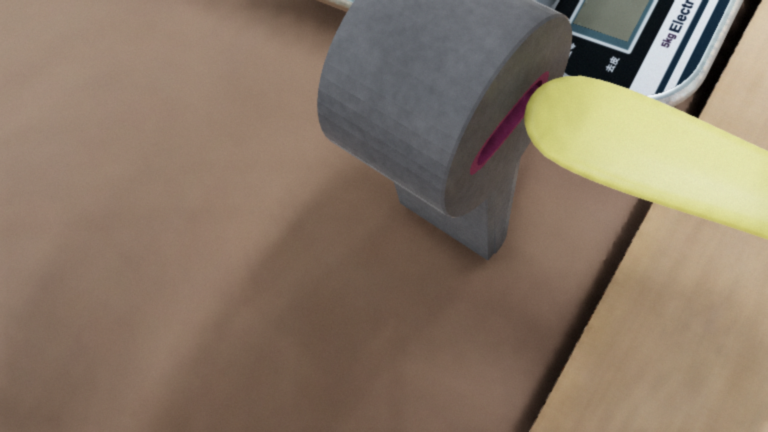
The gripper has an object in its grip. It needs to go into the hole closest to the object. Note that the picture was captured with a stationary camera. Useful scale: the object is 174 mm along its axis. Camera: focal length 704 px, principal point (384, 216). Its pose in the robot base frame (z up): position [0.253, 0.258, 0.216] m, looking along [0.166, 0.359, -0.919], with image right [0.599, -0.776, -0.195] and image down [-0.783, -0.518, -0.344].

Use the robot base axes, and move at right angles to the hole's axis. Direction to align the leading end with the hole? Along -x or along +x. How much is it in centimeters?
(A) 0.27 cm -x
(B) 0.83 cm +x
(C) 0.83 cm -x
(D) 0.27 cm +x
A
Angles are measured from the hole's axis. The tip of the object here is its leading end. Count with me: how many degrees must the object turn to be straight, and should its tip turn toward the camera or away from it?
10.6 degrees, away from the camera.
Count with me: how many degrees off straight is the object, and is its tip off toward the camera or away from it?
10.6 degrees, toward the camera.
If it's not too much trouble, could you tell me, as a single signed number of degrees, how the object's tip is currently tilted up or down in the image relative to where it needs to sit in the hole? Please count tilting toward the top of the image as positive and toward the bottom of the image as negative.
-6.6°
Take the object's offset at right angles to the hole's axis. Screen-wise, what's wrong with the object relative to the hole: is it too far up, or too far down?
It's too far up on the screen.
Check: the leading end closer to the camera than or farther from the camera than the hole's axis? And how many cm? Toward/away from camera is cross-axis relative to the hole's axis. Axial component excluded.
Closer, 0.67 cm
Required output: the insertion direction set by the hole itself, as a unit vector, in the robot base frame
[0.00, 1.00, 0.00]
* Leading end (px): (528, 101)
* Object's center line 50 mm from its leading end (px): (761, 194)
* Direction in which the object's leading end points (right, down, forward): [-0.89, -0.41, 0.21]
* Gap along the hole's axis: 0.31 cm
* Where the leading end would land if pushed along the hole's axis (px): (516, 94)
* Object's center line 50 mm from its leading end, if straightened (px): (752, 222)
